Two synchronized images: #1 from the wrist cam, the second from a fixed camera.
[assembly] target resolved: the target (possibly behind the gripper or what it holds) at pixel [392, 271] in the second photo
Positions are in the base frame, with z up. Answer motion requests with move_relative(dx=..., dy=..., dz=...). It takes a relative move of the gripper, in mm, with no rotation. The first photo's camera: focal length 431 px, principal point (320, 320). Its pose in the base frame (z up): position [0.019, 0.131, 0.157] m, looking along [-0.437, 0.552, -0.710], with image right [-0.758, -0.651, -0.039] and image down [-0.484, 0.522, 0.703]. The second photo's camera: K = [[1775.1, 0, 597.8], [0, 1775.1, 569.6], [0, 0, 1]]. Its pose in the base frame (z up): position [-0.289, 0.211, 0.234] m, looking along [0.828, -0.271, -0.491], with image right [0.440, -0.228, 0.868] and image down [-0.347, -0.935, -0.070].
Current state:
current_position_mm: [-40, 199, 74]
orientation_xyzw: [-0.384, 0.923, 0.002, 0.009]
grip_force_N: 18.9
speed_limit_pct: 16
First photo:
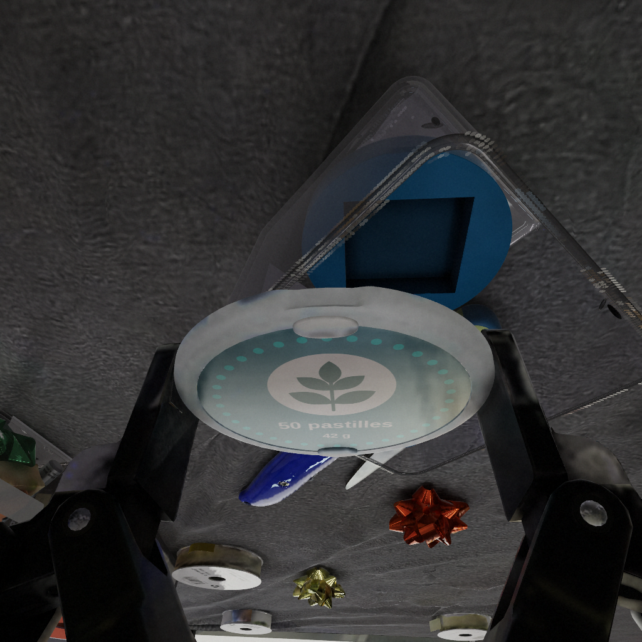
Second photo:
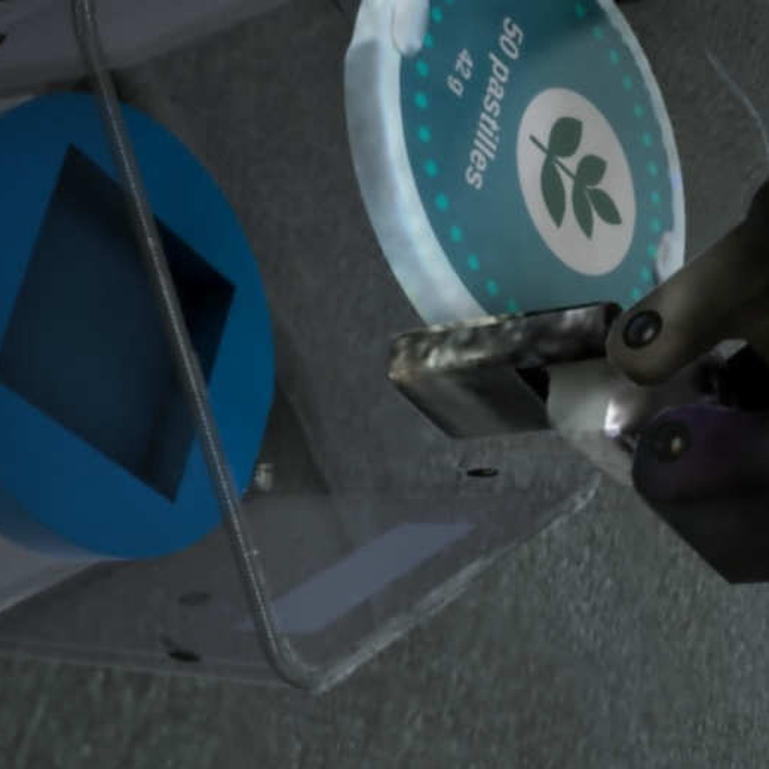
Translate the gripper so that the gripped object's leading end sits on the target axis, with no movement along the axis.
move_relative(dx=-25, dy=-11, dz=0)
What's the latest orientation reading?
[-0.384, 0.923, 0.002, 0.009]
